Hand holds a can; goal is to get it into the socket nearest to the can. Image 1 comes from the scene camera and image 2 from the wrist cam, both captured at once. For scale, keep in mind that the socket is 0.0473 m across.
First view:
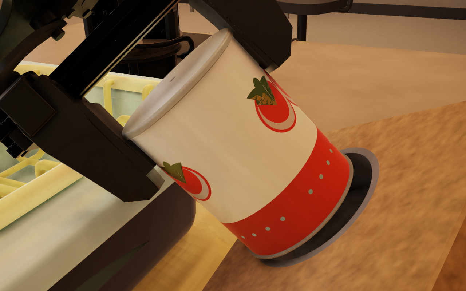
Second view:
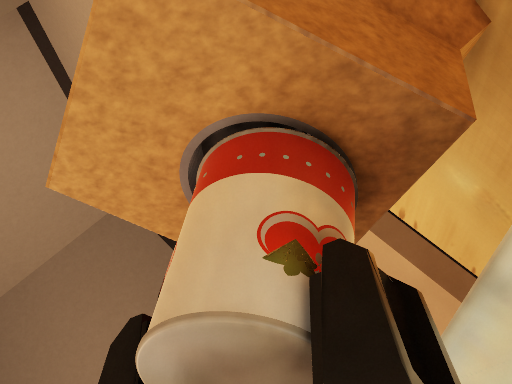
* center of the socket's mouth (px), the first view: [313, 203]
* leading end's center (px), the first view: [297, 203]
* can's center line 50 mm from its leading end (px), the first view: [194, 100]
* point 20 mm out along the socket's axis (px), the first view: [275, 164]
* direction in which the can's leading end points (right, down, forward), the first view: [0.68, 0.67, 0.29]
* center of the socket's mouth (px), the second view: [266, 187]
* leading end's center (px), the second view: [275, 192]
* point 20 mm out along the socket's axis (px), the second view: [256, 237]
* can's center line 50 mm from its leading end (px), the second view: [249, 346]
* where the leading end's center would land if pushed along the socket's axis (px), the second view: [277, 183]
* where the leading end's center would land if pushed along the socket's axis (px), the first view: [305, 211]
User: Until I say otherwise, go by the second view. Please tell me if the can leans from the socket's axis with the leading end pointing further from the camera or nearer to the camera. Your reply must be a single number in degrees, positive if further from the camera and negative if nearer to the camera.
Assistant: 0
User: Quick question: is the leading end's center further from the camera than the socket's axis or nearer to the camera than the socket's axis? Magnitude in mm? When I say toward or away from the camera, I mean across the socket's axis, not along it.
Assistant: nearer, 2.4 mm
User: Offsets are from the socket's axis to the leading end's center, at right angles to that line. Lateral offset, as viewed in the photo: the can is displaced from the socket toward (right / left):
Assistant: Right
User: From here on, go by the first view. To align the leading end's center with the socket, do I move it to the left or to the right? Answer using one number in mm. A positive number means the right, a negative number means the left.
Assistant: 3.7
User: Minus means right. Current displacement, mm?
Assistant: 3.7 mm
